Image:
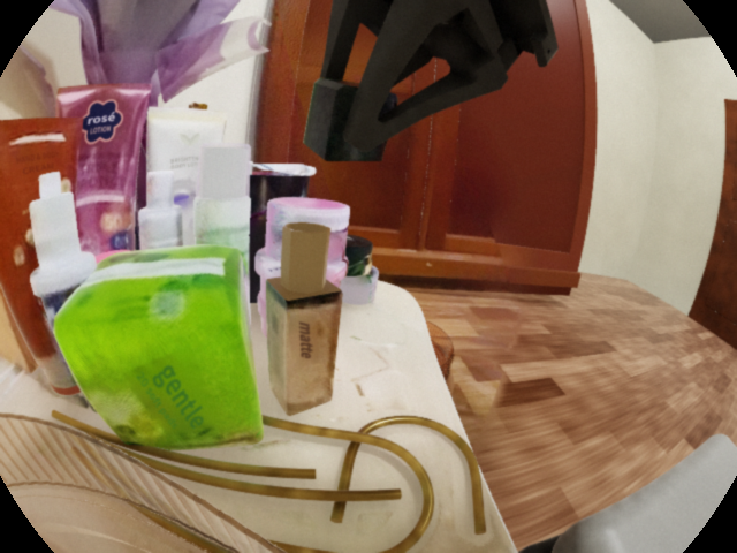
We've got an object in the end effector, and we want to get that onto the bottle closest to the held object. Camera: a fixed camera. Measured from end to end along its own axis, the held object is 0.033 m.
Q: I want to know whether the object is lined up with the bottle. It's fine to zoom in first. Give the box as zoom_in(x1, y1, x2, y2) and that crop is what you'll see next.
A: zoom_in(200, 60, 430, 290)
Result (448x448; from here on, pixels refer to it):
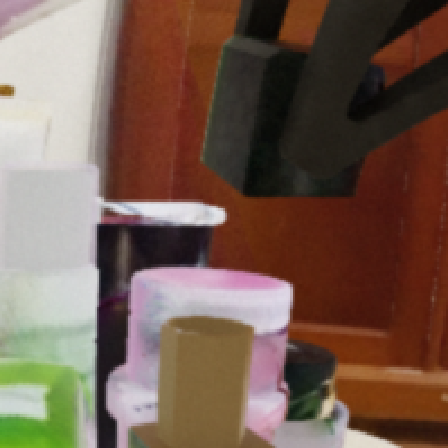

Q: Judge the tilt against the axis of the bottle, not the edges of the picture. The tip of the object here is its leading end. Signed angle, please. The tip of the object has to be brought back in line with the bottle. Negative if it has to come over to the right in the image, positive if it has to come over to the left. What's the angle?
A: -3.6°

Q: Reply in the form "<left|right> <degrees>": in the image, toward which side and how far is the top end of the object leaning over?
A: right 3.6

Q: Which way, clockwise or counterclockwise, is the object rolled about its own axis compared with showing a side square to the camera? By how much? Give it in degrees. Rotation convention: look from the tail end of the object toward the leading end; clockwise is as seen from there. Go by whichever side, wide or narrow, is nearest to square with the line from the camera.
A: Counterclockwise, 32.8 degrees

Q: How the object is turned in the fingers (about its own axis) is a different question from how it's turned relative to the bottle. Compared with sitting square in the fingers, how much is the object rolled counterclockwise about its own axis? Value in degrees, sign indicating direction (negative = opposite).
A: -1.0

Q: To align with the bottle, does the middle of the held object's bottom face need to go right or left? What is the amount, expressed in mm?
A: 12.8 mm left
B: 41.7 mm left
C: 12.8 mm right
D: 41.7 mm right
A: A

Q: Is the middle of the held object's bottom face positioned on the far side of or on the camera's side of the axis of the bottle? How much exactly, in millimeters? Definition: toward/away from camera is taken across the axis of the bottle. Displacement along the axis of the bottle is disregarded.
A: Unclear from this view: somewhere between 4.0 mm to the camera's side and 8.0 mm to the far side. A closer look or another angle would help.

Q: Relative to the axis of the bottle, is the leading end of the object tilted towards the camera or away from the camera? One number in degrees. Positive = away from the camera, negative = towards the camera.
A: +20.6

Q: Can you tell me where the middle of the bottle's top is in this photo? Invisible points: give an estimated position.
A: [208, 325]

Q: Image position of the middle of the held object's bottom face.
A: [277, 176]

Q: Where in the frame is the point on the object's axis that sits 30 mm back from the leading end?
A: [304, 61]

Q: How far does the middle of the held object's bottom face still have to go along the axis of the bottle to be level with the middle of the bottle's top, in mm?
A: 38.3 mm

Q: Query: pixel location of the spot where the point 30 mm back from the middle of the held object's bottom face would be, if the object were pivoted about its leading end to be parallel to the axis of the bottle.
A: [293, 63]

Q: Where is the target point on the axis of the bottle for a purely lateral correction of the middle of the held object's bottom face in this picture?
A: [224, 170]

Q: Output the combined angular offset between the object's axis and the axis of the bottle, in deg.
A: 20.9 degrees
